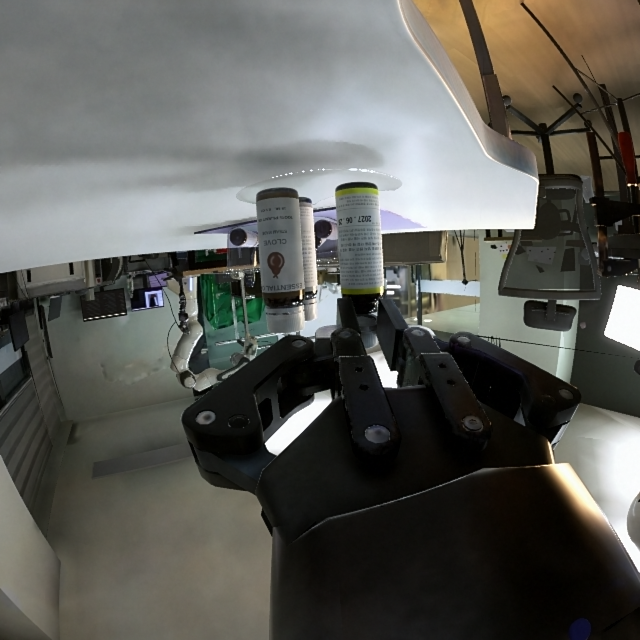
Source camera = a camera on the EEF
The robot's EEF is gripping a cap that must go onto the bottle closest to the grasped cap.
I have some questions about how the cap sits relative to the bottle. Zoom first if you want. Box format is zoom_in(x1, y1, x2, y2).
zoom_in(330, 270, 430, 370)
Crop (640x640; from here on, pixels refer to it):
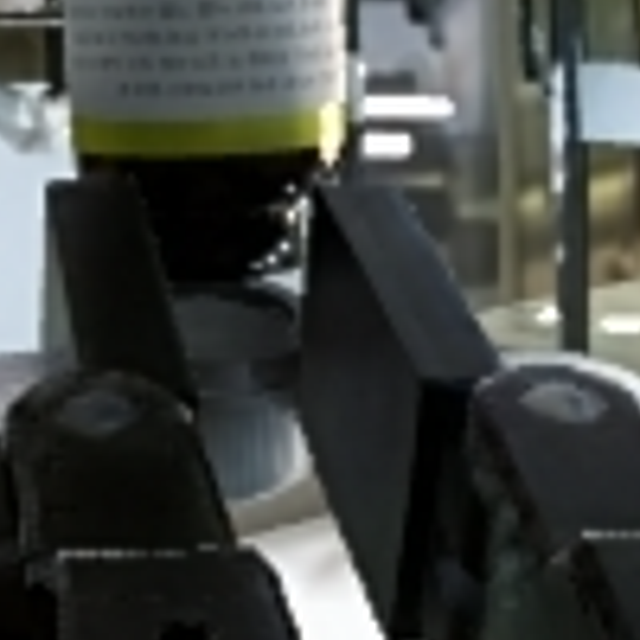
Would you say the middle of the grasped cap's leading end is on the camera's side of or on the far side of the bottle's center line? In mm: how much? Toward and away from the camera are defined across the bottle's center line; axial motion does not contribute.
Can't tell exactly from this view: probably between 5.0 mm to the camera's side and 9.0 mm to the far side. A closer look or another angle would help.
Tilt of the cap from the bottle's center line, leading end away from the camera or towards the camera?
towards
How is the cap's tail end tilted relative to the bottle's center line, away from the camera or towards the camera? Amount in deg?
10.7 deg away
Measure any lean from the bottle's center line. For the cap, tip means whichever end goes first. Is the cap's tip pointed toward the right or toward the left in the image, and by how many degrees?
Toward the right, 5.4°
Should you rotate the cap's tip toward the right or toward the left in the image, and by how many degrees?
Toward the left, 5.4°
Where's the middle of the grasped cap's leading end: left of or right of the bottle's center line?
left
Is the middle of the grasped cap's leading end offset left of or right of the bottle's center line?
left
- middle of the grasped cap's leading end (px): x=202, y=311
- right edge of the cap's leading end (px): x=325, y=317
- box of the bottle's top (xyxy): [121, 250, 305, 282]
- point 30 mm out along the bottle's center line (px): x=223, y=594
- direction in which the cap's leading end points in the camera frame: [0.01, -0.93, -0.38]
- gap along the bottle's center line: 3.8 mm
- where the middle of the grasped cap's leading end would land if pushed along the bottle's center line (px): x=200, y=268
